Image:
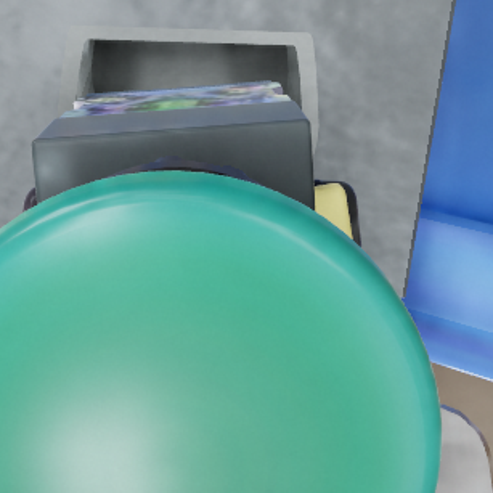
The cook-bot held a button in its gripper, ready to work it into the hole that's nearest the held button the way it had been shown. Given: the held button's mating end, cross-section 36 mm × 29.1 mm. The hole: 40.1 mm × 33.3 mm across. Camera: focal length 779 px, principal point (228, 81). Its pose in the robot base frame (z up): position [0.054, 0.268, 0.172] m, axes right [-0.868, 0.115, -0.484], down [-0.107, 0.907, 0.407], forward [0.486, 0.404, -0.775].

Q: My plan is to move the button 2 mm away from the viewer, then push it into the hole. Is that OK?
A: Not yet. That move goes the wrong way. Tilt the button's tail end 15.8° away from the viewer, pivoting on its leading end. Twist it 6.0° clockwise, as seen from its tail end. Shift the button 2 mm toward the viewer. Then slide it straight in.

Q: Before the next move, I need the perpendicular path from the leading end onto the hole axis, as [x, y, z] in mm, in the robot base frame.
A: [-0.5, -1.9, -0.3]

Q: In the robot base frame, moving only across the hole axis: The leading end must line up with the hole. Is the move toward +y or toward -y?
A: -y

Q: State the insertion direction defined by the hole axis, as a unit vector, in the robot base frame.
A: [0.52, 0.00, -0.86]

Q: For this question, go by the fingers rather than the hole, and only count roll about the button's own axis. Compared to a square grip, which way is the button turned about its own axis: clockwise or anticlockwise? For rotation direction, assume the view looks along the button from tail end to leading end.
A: anticlockwise

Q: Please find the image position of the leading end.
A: (186, 170)

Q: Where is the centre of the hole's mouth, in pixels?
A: (188, 130)

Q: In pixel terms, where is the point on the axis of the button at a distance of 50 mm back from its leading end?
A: (178, 295)

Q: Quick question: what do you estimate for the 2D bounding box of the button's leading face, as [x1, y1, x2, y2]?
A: [80, 81, 290, 258]

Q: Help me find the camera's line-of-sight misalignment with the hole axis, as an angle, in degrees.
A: 27.4°

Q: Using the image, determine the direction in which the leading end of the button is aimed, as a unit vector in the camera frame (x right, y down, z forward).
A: [-0.04, -0.14, 0.99]

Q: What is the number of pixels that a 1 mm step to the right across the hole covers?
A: 5.7

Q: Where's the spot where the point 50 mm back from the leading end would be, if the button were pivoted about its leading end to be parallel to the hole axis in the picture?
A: (178, 410)

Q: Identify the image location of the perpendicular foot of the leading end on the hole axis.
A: (187, 160)

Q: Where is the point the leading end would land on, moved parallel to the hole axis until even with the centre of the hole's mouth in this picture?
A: (186, 140)
